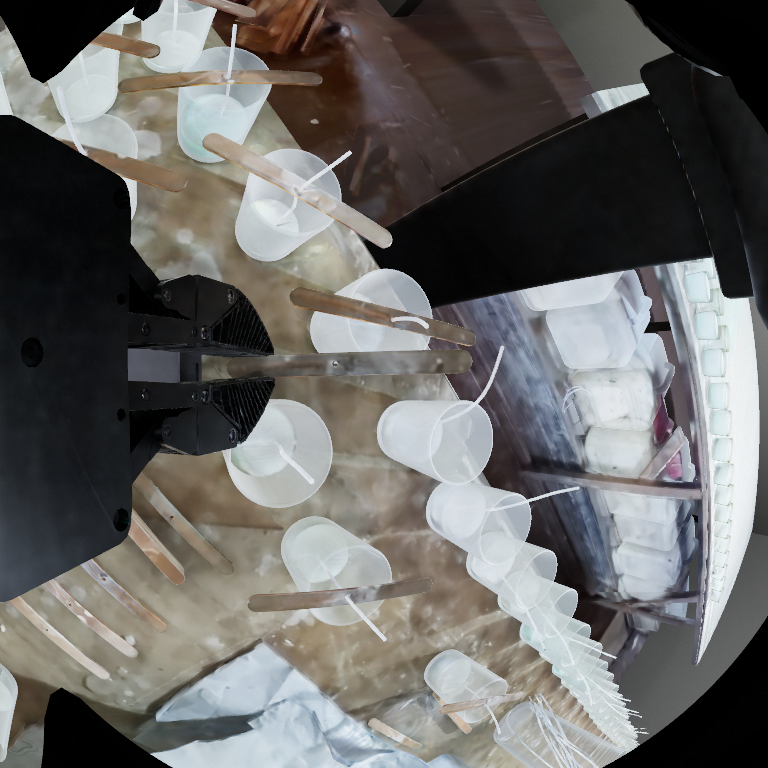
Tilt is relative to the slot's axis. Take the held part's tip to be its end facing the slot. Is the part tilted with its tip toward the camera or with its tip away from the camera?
It's tilted 6° with its tip away from the camera.
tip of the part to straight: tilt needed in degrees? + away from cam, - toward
-6°
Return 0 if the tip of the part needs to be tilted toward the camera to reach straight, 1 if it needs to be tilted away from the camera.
0
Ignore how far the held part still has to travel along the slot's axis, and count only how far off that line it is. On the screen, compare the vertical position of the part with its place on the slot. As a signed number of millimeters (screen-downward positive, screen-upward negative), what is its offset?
-3.2 mm
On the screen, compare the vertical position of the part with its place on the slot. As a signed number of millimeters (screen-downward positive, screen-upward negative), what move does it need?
+3.2 mm
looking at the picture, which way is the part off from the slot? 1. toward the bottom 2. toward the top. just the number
2
